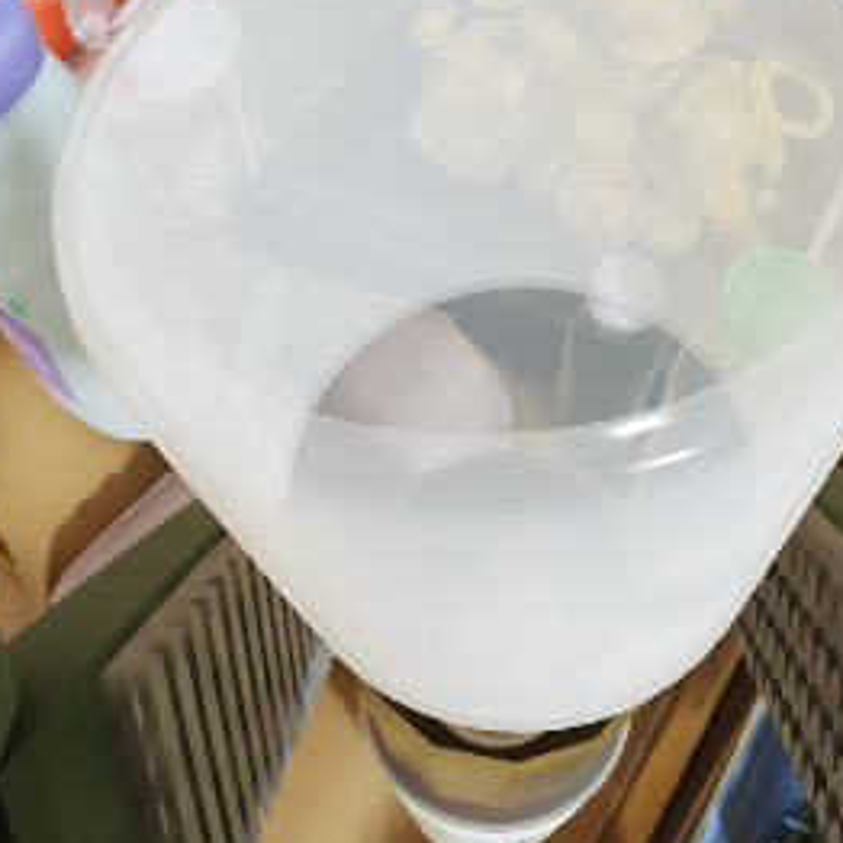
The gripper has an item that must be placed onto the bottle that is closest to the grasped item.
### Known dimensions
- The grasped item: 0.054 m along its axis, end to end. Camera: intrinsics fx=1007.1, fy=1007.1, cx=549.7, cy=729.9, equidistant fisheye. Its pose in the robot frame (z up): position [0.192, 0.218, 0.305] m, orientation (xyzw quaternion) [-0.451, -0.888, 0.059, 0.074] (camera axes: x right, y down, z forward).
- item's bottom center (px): [521, 485]
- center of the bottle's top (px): [507, 605]
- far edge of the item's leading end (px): [549, 280]
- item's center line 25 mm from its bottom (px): [512, 357]
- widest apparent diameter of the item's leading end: 489 px
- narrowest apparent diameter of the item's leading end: 450 px
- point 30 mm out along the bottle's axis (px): [520, 510]
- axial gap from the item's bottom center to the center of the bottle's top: 28.0 mm
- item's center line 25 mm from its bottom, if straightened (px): [539, 349]
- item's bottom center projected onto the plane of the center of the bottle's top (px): [509, 578]
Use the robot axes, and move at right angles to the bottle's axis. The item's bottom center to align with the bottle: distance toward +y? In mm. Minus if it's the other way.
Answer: 1.8
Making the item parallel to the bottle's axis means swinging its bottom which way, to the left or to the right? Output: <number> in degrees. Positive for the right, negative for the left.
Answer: -4
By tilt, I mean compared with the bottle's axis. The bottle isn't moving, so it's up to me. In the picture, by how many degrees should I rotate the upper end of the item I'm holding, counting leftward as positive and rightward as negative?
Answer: -4°
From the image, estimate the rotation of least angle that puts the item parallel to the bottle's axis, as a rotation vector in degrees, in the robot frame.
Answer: [-3, -4, 0]
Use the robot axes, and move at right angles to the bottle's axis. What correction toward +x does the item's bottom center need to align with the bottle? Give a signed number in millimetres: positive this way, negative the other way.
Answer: 2.9
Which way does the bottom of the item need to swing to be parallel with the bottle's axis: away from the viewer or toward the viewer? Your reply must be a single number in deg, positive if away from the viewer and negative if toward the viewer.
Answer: -2
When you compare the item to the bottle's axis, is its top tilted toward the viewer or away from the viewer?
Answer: toward
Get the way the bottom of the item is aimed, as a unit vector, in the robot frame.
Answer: [-0.07, 0.04, -1.00]
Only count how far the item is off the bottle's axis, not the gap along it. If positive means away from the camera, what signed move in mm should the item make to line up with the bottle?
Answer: -3.4 mm
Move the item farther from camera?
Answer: No
